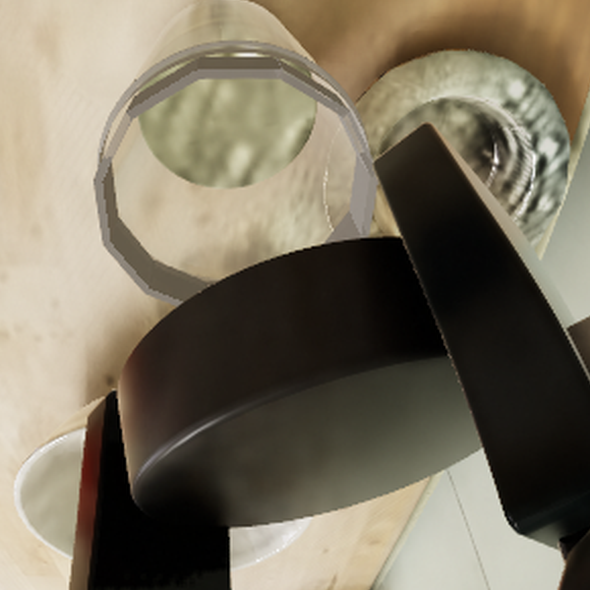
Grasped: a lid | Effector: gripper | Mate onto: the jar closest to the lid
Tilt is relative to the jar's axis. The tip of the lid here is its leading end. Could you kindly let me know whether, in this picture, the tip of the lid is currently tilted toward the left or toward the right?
The tip is tilted toward the left.
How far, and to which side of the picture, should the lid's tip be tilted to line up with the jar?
4.2° to the right
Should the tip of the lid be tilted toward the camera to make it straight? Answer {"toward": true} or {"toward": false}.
{"toward": false}
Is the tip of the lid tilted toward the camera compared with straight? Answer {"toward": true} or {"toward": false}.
{"toward": true}
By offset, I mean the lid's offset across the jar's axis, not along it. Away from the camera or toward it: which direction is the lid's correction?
Toward the camera.
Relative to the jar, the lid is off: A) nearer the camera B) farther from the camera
B
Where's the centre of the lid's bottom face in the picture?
(319, 374)
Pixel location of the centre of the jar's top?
(237, 207)
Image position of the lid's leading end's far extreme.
(322, 440)
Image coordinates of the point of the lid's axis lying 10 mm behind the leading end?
(341, 445)
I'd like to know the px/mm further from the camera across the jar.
5.8
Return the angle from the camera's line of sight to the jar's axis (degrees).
26.9
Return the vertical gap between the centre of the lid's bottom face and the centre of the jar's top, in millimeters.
26.3
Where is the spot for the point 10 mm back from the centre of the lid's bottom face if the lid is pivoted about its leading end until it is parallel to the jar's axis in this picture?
(334, 435)
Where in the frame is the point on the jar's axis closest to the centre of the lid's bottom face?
(251, 312)
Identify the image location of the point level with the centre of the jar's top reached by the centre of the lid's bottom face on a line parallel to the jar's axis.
(290, 261)
